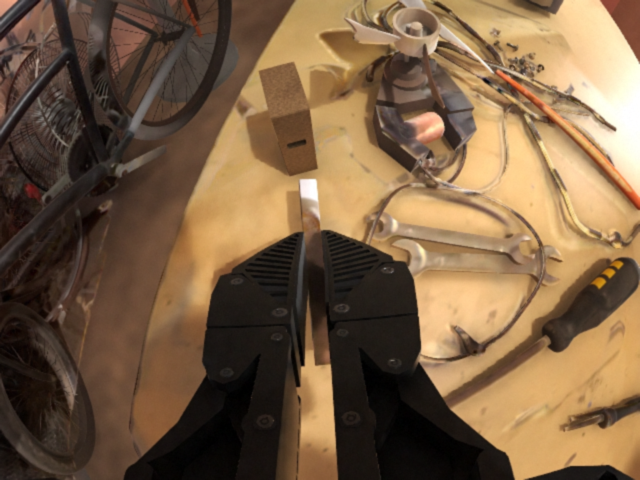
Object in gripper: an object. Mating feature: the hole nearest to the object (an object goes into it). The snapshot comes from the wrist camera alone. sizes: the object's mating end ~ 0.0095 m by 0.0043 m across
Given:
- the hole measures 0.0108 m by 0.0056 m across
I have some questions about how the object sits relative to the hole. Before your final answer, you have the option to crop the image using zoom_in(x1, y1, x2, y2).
zoom_in(250, 110, 410, 270)
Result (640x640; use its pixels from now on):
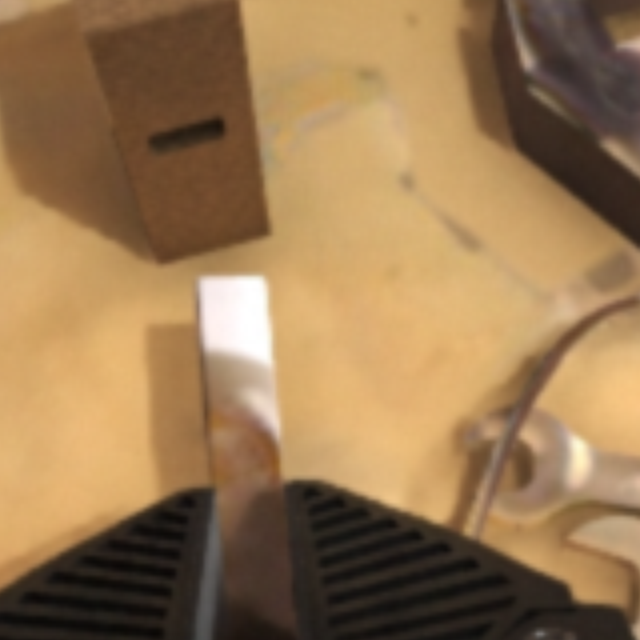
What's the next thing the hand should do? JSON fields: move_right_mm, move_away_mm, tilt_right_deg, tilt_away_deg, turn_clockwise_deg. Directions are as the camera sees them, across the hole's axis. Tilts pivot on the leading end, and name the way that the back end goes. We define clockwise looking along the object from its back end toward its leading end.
{"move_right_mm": 0.0, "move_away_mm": -6.3, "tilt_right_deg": 10, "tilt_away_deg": 0, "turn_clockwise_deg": -10}
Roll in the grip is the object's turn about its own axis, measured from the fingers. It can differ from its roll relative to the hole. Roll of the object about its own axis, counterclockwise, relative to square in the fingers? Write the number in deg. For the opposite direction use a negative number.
-8
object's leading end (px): (229, 283)
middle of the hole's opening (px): (187, 136)
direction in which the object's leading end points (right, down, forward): [-0.09, -0.97, 0.24]
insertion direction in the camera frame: [-0.26, -0.93, 0.25]
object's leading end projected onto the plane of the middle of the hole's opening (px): (193, 159)
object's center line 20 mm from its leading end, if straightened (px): (268, 417)
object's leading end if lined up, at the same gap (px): (223, 263)
